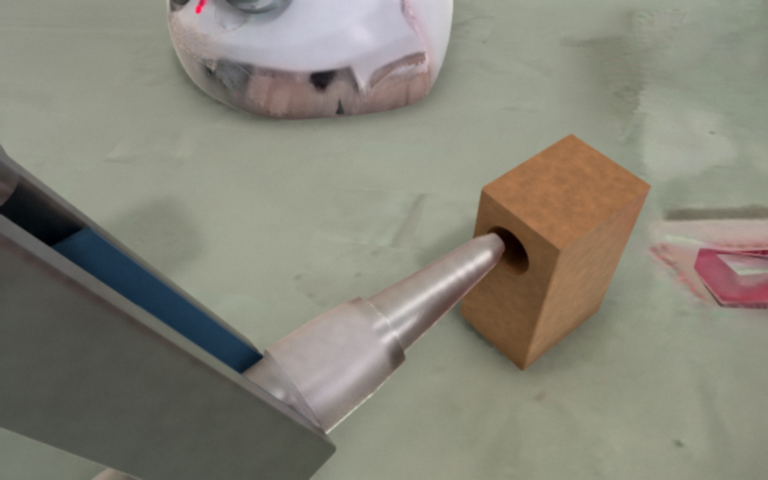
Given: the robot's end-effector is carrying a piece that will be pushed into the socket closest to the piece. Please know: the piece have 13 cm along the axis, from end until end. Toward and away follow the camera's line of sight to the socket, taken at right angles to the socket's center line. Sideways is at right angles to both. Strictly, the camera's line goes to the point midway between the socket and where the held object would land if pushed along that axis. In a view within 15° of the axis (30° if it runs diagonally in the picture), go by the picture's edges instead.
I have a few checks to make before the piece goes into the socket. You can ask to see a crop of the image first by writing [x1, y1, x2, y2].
[340, 130, 590, 380]
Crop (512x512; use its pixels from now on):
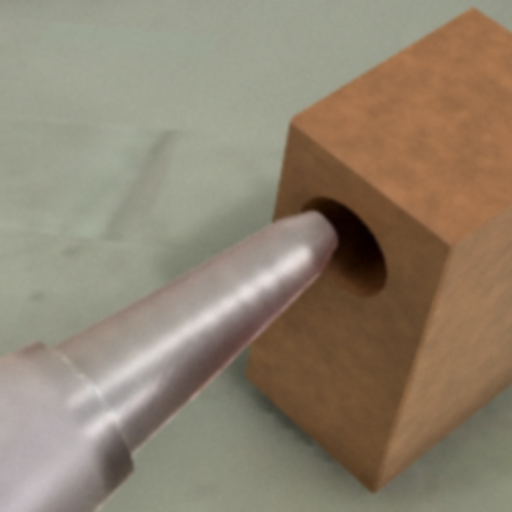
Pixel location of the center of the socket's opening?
(342, 247)
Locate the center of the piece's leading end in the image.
(322, 228)
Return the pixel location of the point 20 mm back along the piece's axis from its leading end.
(189, 325)
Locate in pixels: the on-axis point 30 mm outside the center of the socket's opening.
(145, 381)
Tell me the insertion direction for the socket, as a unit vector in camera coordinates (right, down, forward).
[0.77, -0.46, 0.44]
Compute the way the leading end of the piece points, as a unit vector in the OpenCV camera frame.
[0.78, -0.53, 0.33]
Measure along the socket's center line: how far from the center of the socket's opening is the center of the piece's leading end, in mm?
1.2 mm
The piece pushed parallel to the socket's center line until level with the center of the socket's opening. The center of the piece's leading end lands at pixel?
(330, 223)
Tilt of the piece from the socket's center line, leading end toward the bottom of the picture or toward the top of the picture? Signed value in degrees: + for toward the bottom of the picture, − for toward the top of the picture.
-2
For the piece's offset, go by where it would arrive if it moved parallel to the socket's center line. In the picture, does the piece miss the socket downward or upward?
It misses upward in the picture.
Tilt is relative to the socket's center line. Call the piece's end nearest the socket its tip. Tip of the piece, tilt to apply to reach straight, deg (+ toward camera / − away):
-7°
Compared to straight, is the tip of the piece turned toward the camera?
Yes
